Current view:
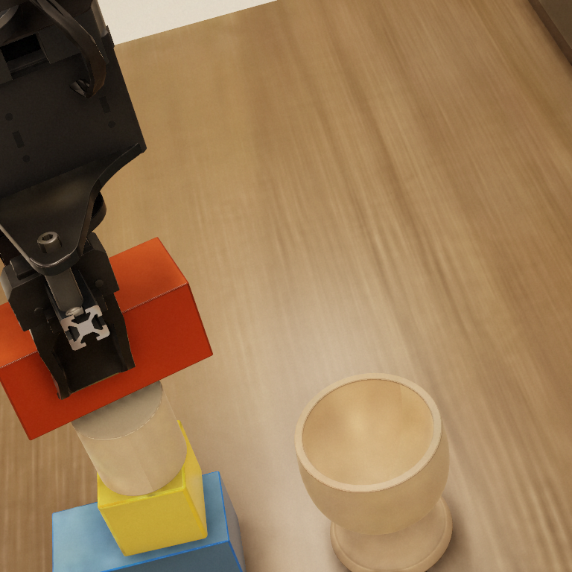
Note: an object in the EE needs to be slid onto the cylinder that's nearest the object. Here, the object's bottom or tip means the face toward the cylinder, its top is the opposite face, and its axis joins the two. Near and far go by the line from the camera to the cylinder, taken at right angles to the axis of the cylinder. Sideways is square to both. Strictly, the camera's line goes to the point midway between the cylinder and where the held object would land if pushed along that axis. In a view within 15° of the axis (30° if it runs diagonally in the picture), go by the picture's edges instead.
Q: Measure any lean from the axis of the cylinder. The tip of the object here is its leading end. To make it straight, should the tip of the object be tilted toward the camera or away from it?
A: The tip should be tilted 5.3° away from the camera.
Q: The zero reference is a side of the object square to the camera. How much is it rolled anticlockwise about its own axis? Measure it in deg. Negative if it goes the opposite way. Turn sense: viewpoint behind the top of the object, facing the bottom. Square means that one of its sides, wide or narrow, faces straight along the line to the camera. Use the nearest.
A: 2.5
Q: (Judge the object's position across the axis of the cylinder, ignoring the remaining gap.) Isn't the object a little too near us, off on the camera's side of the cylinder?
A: No
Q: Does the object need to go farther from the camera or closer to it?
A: Closer to the camera, by 9.5 mm.
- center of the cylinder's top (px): (115, 400)
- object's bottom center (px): (109, 370)
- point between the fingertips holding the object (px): (84, 349)
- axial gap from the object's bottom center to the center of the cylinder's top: 3.5 mm
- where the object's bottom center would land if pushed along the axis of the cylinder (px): (113, 377)
